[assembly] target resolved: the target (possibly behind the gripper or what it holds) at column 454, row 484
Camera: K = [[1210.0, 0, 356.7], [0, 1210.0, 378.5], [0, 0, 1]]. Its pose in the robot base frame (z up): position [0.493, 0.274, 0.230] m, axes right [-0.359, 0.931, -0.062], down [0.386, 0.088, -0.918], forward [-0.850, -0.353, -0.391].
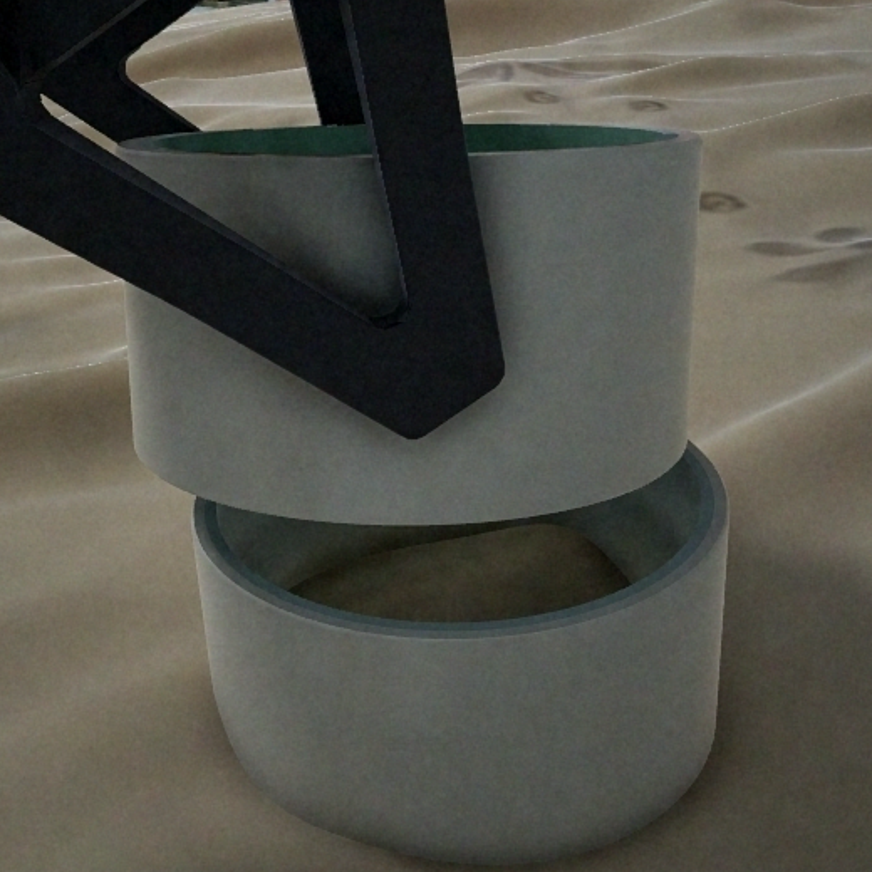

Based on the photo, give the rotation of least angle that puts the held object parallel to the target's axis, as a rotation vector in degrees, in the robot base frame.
[-1, 9, 0]

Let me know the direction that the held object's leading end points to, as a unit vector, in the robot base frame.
[0.16, 0.01, -0.99]

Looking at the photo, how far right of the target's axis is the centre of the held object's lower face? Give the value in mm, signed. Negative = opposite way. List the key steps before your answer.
Leading end at [407, 427], target at [454, 484]
Gap along the axis ≈ 8.6 mm
Pushed straight on, it lands at [410, 474]
Its miss has a component of 43.8 px left
Scale that way ≈ 6.19 px/mm
Offset = 43.8 / 6.19 = 7.1 mm
=> -7.1

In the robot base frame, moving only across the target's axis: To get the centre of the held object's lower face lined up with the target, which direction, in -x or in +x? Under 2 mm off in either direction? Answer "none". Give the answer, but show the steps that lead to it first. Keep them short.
Move right ≈ 7.1 mm, along [-0.32, 0.95, 0.00]
Move away from the camera ≈ -4.0 mm, along [-0.95, -0.32, 0.00]
x: 7.1 × -0.32 + -4.0 × -0.95 = 1.5 mm
=> none

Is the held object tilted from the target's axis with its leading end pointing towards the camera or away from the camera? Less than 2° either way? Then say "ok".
towards

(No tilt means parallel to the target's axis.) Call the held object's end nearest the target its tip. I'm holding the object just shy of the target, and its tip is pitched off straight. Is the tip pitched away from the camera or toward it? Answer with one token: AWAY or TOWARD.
TOWARD

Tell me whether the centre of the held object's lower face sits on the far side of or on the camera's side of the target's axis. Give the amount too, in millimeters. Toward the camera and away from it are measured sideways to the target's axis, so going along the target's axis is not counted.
far side, 4.0 mm

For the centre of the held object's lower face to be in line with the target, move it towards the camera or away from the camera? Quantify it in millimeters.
towards, 4.0 mm

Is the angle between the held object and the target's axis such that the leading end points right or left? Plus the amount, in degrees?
left, 2°

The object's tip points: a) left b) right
a

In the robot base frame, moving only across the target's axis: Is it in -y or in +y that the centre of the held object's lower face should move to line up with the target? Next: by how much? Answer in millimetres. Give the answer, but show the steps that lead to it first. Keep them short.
Move right ≈ 7.1 mm, along [-0.32, 0.95, 0.00]
Move away from the camera ≈ -4.0 mm, along [-0.95, -0.32, 0.00]
y: 7.1 × 0.95 + -4.0 × -0.32 = 8.0 mm
=> +y, 8.0 mm
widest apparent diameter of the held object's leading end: 550 px
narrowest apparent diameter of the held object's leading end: 162 px
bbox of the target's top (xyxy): [191, 380, 728, 639]
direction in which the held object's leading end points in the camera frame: [0.02, 0.97, 0.25]
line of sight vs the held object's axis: 73°
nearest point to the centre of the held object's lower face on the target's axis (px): [452, 436]
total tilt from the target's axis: 9°
